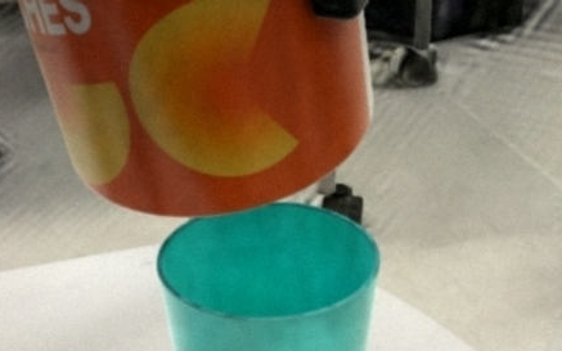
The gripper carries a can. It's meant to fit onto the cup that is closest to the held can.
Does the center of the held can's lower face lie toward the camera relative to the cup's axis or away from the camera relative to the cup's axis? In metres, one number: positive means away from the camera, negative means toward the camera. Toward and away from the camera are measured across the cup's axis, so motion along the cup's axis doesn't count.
+0.0115
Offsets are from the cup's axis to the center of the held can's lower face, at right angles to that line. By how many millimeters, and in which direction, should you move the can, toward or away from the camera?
11.5 mm toward the camera
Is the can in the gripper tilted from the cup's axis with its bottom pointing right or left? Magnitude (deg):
Right, 7.9 deg
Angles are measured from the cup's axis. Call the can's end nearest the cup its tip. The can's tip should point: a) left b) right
a
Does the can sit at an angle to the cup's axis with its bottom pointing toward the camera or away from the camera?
Away
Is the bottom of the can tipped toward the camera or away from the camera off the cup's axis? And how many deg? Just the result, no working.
Away, 8.9 deg
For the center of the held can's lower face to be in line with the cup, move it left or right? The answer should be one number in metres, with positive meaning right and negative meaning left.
+0.0090
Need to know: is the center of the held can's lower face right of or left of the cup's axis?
Left
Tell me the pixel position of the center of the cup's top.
(268, 255)
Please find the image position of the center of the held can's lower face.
(221, 122)
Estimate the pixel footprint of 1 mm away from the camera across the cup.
2.4
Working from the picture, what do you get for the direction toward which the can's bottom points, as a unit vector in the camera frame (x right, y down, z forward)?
[0.13, 0.74, 0.66]
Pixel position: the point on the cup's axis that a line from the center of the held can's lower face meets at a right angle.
(265, 145)
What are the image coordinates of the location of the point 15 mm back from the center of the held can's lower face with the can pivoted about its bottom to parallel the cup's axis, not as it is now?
(218, 56)
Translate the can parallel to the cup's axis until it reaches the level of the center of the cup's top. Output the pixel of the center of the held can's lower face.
(226, 229)
